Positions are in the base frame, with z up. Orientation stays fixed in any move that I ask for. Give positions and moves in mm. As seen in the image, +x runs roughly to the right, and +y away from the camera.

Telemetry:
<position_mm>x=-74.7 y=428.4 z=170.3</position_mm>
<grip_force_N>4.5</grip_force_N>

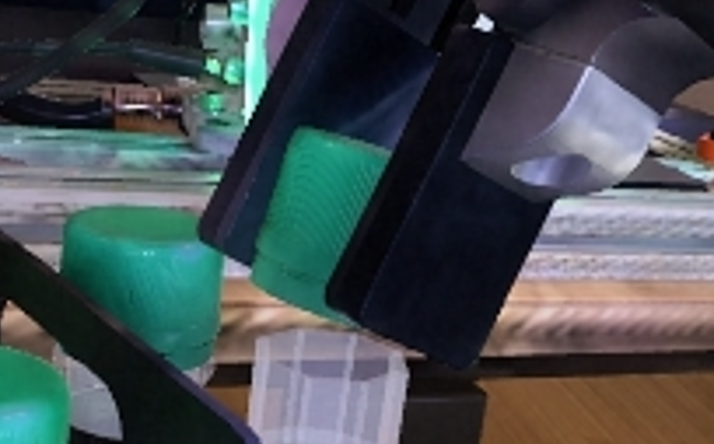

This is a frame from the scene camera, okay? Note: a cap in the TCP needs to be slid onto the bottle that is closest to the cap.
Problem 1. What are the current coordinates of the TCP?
x=-74.7 y=428.4 z=170.3
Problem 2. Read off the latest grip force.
4.5 N
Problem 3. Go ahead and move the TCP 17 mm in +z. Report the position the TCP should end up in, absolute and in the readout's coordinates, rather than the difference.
x=-74.7 y=428.4 z=187.3
